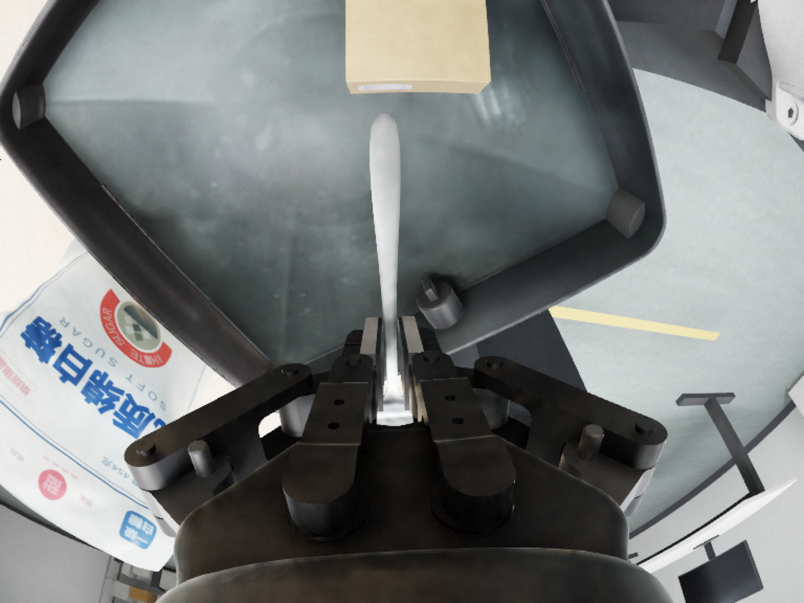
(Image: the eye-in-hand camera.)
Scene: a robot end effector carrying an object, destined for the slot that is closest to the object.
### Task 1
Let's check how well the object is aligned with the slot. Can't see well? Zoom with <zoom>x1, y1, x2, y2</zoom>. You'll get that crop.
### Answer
<zoom>310, 30, 480, 200</zoom>
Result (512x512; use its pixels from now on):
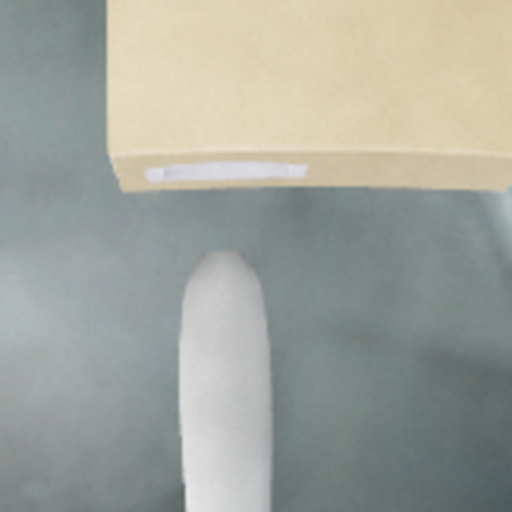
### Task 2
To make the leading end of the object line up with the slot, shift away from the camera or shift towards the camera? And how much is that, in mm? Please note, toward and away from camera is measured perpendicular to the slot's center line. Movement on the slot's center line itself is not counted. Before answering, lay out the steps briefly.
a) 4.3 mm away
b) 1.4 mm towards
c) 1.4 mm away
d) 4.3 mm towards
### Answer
Leading end at [222, 251], slot at [226, 170]
Gap along the axis ≈ 9.1 mm
Pushed straight in, it lands at [220, 180]
Its miss has a component of 9.1 px away from the camera
Scale that way ≈ 2.12 px/mm
Offset = 9.1 / 2.12 = 4.3 mm
Answer: d
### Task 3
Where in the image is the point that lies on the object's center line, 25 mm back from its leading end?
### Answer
[226, 457]
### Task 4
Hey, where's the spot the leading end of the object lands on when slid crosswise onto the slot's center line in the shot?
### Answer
[228, 244]
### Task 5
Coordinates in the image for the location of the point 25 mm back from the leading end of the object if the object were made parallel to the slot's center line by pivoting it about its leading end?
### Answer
[227, 457]
